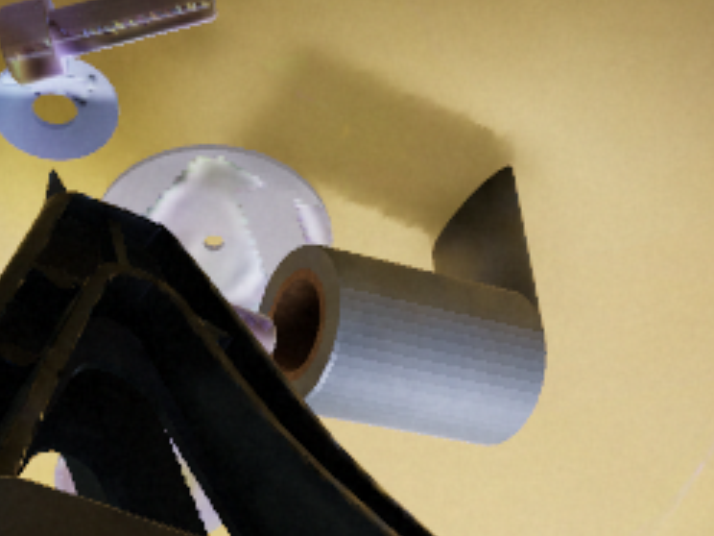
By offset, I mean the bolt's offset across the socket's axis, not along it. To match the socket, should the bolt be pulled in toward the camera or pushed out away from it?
Pushed out

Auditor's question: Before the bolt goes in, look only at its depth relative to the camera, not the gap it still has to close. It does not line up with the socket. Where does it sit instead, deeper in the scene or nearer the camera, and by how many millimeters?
Nearer the camera, 7 mm

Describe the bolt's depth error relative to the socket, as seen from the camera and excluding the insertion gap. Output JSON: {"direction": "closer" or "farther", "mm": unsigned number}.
{"direction": "closer", "mm": 7}

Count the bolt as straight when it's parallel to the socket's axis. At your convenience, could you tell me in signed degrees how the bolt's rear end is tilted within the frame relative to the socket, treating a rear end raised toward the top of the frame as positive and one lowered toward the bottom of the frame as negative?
+7°

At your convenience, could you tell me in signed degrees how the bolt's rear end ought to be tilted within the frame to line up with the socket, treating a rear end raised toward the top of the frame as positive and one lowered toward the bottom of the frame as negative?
-7°

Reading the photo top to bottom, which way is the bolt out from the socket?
Toward the bottom

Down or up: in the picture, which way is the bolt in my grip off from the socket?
down

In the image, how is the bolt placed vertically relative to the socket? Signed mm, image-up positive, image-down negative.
-3 mm
